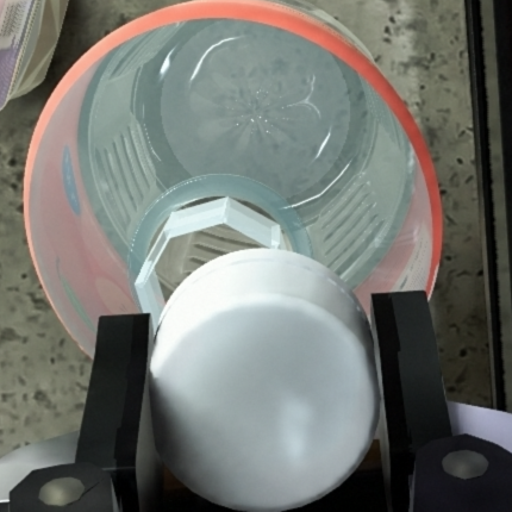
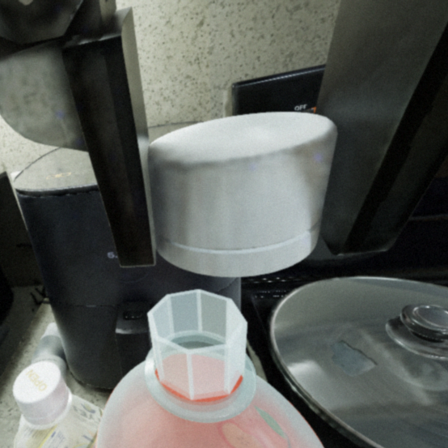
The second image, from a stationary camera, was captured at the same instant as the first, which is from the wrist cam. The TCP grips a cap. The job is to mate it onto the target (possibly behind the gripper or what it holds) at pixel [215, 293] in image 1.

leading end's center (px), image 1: [264, 353]
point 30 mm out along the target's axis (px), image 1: [206, 341]
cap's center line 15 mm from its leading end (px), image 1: [261, 391]
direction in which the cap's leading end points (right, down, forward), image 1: [0.03, -0.21, 0.98]
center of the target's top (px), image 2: [194, 317]
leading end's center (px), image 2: [227, 233]
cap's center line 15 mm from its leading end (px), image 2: [228, 162]
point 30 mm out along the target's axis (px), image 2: [188, 213]
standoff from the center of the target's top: 26 mm
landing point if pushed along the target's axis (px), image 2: [226, 325]
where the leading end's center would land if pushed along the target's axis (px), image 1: [265, 310]
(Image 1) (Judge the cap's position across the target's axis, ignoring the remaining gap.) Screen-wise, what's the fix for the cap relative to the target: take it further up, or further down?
Take it further up on the screen.
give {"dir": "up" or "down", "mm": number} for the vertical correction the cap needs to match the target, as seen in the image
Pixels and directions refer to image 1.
{"dir": "up", "mm": 3}
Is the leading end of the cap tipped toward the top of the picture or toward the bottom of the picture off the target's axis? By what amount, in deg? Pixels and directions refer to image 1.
4° up
